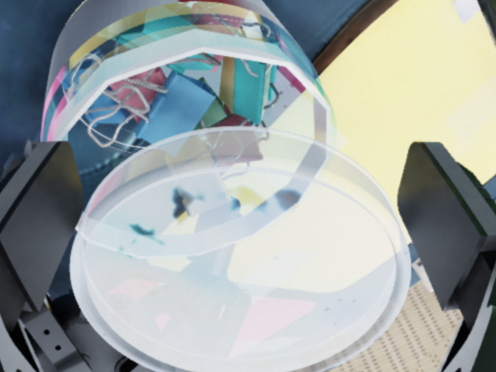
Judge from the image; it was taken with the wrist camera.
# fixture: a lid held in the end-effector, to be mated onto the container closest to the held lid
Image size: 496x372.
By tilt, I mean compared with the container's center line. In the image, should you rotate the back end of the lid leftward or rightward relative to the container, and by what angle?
Rightward, 14°
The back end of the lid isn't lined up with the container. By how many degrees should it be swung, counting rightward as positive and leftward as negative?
+14°
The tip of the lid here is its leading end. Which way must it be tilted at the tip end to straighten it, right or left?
left
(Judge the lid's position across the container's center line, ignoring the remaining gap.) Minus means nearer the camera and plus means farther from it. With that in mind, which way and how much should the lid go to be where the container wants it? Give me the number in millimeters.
-17 mm
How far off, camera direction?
17 mm too far from the camera.
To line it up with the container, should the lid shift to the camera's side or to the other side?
the camera's side
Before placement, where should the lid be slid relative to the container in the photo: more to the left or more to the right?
It should be slid more to the left.
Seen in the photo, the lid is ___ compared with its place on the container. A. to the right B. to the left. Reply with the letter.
A
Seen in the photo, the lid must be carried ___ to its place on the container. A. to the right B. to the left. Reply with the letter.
B
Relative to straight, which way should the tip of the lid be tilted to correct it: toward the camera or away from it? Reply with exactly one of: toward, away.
toward
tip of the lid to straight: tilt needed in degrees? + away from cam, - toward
-20°
